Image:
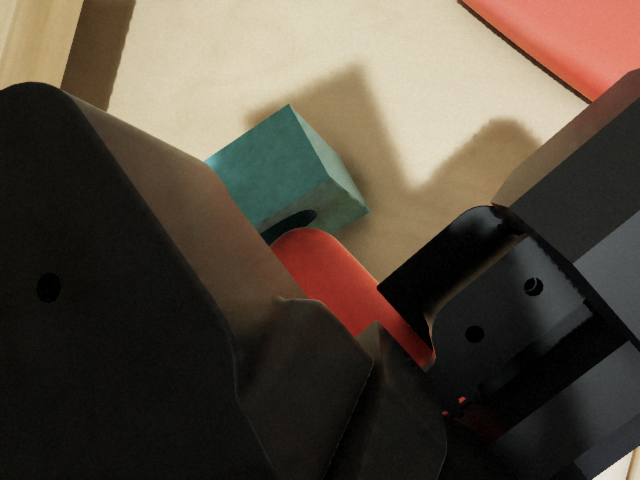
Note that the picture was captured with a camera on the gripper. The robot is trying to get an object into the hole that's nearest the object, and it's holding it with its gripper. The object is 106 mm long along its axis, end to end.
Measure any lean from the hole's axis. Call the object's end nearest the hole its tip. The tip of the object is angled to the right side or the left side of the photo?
It is angled to the left side.

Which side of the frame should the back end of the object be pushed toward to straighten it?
Left

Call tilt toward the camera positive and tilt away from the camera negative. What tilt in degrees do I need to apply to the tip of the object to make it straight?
+7°

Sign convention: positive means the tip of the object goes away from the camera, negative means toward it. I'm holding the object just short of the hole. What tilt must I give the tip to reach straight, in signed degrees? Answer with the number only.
-7

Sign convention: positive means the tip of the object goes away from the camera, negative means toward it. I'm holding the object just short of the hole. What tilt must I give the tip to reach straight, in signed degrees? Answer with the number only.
-7

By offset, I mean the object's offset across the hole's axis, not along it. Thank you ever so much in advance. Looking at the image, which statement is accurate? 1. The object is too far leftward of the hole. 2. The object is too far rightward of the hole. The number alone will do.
2

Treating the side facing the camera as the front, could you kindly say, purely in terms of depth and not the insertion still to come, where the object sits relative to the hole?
Behind it
